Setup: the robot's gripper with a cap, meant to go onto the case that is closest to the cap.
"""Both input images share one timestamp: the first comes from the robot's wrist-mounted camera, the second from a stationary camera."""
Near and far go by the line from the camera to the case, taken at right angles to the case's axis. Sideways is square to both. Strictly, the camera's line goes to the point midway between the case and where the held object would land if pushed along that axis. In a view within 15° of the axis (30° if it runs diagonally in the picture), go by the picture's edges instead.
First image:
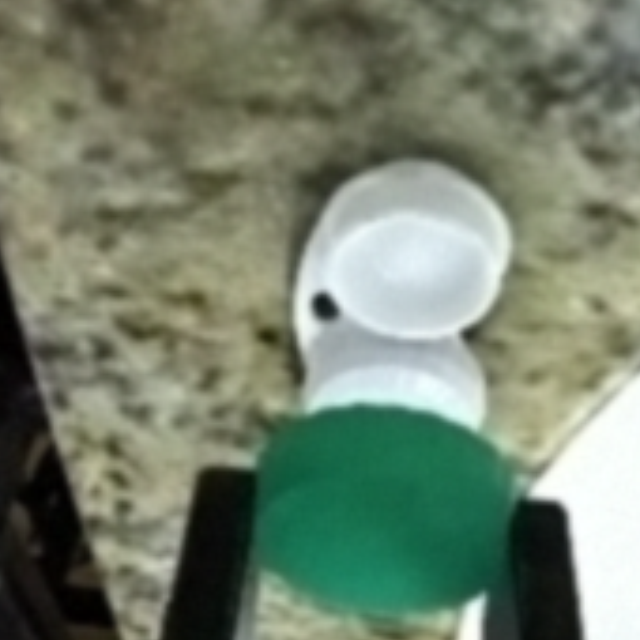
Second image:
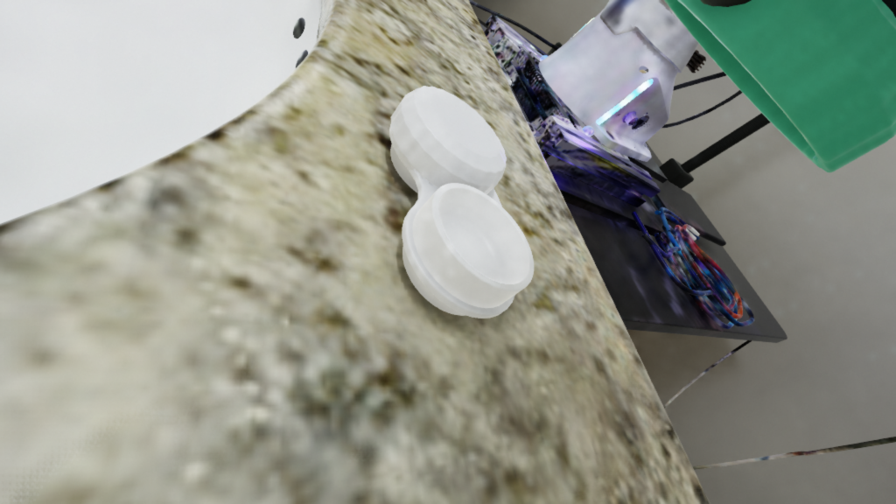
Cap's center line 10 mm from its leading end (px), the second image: (828, 3)
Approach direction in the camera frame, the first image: [0.10, -0.80, 0.59]
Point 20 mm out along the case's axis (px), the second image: (559, 167)
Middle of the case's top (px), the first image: (410, 277)
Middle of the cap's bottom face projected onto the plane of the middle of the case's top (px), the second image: (496, 266)
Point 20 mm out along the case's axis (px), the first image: (399, 375)
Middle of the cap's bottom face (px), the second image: (736, 75)
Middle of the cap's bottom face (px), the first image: (386, 490)
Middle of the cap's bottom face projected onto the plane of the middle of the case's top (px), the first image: (415, 236)

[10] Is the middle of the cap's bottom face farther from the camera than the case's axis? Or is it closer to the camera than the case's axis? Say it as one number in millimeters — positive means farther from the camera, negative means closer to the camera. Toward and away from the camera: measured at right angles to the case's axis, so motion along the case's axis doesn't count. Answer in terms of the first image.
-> -8

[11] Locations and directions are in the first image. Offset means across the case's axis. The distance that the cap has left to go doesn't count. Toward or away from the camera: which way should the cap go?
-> Away from the camera
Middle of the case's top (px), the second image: (486, 233)
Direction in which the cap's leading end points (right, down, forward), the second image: [-0.60, 0.54, 0.59]
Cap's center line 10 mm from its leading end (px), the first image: (377, 561)

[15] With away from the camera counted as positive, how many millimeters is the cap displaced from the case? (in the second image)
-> -5 mm

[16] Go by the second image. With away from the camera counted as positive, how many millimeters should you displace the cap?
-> 5 mm
